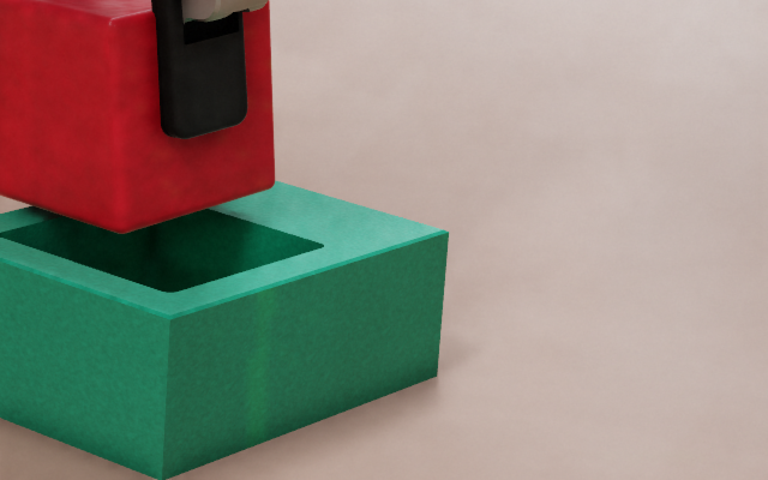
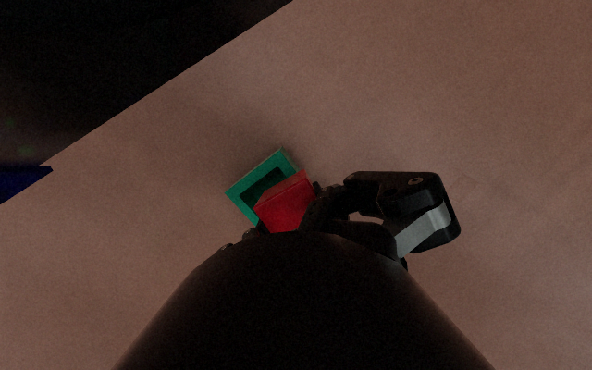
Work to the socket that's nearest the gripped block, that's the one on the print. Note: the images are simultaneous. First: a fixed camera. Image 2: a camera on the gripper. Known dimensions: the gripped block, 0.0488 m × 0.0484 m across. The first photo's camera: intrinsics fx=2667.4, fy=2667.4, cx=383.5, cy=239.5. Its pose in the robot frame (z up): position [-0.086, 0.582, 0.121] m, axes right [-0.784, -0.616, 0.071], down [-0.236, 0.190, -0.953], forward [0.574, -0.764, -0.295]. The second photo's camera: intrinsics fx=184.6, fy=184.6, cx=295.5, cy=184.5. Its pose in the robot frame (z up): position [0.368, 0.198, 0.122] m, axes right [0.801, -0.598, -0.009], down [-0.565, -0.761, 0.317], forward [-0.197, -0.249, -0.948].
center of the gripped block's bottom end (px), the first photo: (133, 192)
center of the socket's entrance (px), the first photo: (162, 240)
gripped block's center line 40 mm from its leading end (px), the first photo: (124, 25)
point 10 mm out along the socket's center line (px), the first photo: (164, 198)
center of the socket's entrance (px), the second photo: (273, 200)
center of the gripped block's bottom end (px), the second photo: (295, 199)
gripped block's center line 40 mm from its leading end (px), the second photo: (294, 214)
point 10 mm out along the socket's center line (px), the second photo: (272, 204)
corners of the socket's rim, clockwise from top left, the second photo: (238, 195), (277, 165), (308, 204), (269, 230)
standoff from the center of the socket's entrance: 4.4 mm
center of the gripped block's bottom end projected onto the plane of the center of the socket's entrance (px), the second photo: (295, 197)
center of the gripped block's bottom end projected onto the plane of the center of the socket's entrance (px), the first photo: (132, 210)
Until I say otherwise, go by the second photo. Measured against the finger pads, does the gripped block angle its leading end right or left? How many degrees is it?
right, 1°
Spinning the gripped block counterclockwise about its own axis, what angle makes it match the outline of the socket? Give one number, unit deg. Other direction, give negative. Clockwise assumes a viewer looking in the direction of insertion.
6
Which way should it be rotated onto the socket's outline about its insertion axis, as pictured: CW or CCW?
CCW
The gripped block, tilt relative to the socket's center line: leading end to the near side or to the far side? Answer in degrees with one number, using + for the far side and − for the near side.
5
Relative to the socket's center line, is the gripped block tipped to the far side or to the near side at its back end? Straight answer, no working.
near side
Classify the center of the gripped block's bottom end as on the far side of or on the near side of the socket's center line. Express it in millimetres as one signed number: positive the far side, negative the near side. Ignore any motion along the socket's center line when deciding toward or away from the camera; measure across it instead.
-6.9
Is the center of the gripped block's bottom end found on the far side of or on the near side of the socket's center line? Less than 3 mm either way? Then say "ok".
near side
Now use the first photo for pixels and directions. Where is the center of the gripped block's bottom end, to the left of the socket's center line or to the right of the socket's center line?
left
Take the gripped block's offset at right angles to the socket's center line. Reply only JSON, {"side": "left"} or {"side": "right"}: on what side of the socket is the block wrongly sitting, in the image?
{"side": "left"}
